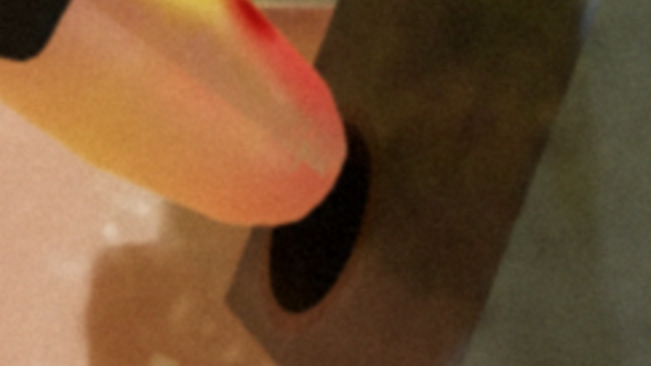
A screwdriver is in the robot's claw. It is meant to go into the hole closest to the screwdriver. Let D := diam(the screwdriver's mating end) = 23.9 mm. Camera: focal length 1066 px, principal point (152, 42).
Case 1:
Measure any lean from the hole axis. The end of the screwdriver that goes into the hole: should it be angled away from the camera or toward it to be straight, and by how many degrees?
Away from the camera, 8°

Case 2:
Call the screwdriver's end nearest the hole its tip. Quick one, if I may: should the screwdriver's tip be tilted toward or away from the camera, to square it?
Away

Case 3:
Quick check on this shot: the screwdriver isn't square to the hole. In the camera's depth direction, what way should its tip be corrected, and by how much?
Away from the camera, 8°

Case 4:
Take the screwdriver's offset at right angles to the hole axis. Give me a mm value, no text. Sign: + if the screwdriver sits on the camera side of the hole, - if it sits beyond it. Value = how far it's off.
2.4

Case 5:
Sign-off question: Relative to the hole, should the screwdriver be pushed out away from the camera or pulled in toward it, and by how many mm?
Out away from the camera, 2.4 mm

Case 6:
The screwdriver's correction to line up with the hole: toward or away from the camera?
Away

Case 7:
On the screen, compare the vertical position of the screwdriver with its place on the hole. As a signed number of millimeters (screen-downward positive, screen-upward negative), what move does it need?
+3.6 mm

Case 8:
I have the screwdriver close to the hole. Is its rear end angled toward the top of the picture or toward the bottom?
Top
